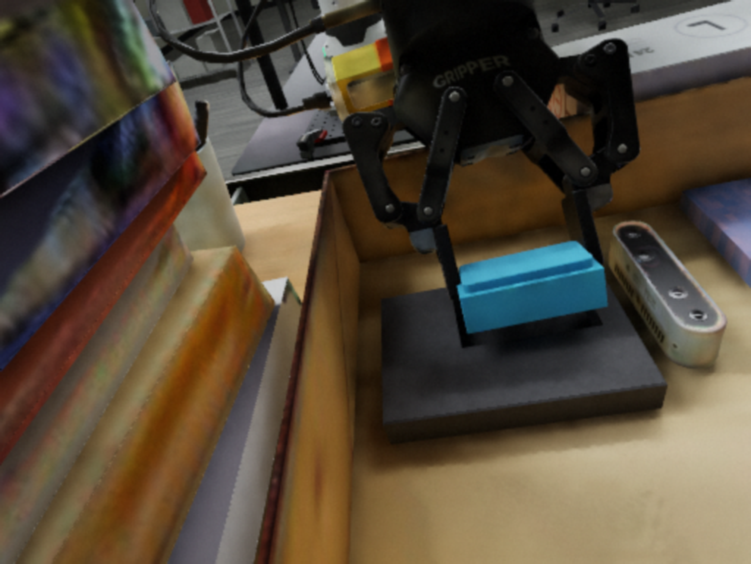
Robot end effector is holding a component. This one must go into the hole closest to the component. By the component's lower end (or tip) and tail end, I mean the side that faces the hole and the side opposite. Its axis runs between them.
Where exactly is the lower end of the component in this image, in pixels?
(528, 306)
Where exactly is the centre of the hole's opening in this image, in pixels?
(522, 311)
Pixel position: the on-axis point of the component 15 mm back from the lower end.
(523, 278)
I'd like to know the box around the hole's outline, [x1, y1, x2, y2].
[452, 276, 603, 348]
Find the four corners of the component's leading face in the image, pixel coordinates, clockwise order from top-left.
(461, 305), (584, 280), (608, 306), (467, 334)
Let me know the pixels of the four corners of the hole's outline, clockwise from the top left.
(452, 299), (578, 276), (603, 325), (461, 348)
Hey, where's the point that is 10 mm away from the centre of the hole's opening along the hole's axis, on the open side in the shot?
(521, 297)
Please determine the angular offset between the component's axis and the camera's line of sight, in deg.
63°
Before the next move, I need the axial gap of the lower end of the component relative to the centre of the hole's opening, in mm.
11.7 mm
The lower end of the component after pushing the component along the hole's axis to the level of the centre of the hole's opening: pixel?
(529, 322)
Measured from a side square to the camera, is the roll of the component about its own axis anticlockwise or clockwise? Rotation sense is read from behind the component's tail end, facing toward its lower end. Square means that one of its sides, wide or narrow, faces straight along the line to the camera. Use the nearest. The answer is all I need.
anticlockwise
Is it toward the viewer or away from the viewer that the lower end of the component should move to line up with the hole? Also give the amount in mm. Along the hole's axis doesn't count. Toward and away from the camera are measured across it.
away, 8.3 mm
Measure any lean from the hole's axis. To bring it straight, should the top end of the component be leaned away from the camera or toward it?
Lean it 18 degrees toward the camera.
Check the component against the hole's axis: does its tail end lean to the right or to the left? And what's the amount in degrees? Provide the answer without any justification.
left, 6°
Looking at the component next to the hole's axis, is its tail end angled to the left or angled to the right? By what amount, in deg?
left, 6°
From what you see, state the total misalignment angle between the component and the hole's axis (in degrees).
19°
